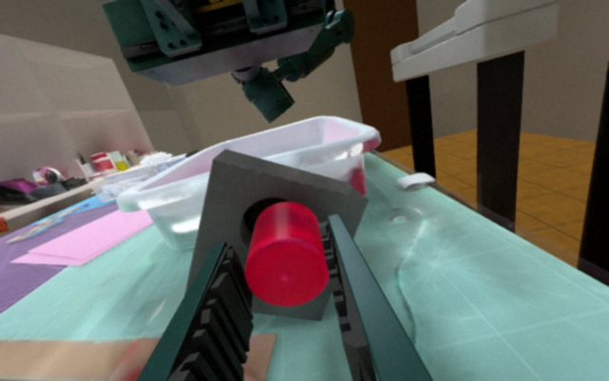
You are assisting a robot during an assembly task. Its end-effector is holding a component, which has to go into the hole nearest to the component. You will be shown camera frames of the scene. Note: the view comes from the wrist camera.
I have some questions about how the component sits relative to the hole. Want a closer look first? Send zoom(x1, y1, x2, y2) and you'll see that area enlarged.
zoom(210, 150, 370, 310)
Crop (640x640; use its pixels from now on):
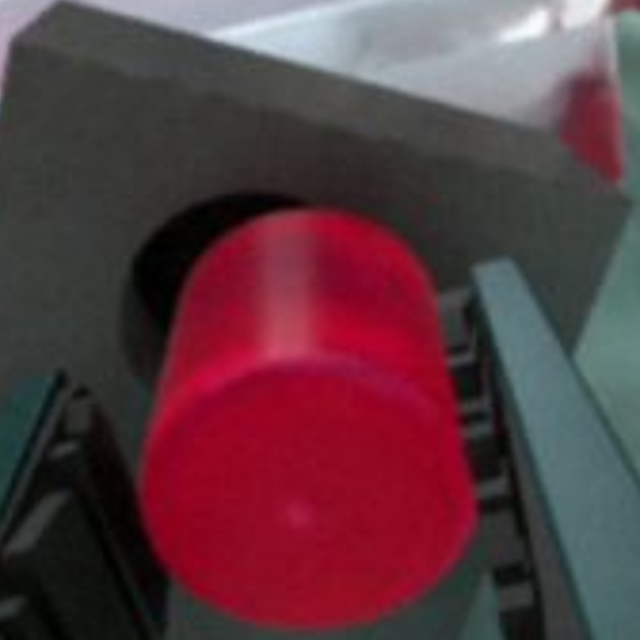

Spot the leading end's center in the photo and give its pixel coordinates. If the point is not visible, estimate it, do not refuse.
(307, 324)

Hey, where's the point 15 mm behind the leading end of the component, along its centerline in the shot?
(307, 408)

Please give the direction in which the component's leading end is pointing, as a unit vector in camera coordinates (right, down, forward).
[-0.07, -0.39, 0.92]

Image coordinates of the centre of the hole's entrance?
(249, 314)

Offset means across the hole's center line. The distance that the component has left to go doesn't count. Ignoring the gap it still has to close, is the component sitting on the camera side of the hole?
Yes

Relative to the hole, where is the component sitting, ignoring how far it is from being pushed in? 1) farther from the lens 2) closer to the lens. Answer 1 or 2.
2

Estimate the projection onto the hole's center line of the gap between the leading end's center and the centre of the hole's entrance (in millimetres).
8.1

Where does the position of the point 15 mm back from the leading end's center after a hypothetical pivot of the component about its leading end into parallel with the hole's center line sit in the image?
(319, 395)

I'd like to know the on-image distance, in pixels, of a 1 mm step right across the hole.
8.6

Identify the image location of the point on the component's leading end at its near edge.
(295, 206)

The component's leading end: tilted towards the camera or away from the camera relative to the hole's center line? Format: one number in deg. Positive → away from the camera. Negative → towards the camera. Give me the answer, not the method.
-5

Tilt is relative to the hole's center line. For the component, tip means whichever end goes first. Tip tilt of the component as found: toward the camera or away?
As found, the tip is tilted 5° toward the camera.

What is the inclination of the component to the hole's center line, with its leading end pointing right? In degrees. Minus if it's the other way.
5

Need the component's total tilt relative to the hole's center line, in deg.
7
